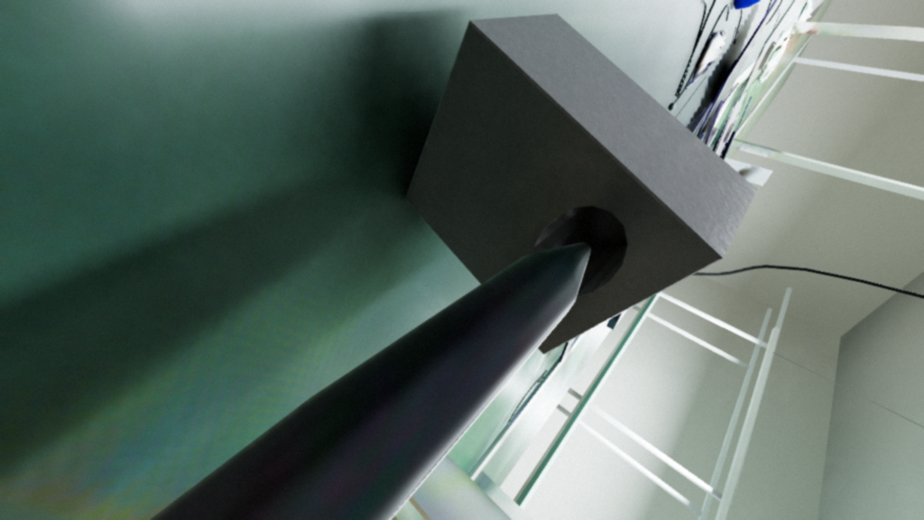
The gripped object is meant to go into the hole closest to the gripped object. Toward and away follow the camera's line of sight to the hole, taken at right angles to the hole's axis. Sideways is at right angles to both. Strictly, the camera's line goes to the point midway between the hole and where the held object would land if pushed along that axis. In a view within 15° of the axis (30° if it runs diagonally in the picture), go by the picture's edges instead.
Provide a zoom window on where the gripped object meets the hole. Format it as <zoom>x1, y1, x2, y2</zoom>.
<zoom>240, 50, 710, 520</zoom>
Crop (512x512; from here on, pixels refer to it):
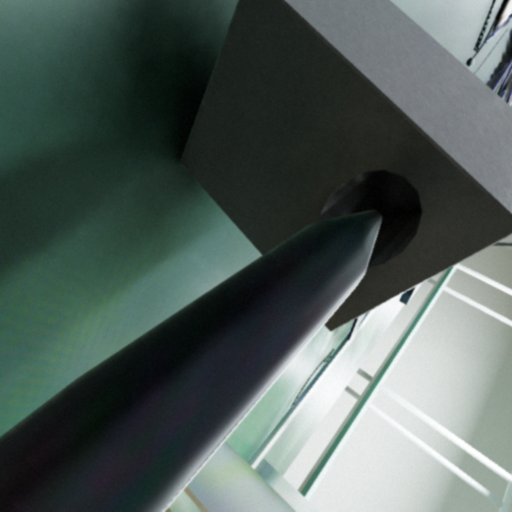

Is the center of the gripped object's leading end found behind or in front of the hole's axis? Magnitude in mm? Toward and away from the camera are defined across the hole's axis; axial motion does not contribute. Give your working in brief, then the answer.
Leading end at (372, 219), hole at (364, 223)
Gap along the axis ≈ 1.7 mm
Pushed straight in, it lands at (375, 216)
Its miss has a component of 12.8 px toward the viewer
Scale that way ≈ 2.83 px/mm
Offset = 12.8 / 2.83 = 4.5 mm
Final answer: 4.5 mm in front

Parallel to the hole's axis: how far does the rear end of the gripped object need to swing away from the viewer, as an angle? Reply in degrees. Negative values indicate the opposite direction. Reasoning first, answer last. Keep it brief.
If it were straight, the gripped object would be seen about 38° from end-on
It's seen about 49° from end-on
Its rear end leans 49 - 38 = 11° away from the viewer, so its leading end points toward the viewer
Final answer: -11
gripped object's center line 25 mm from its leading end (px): (313, 271)
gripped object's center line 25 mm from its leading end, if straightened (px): (323, 264)
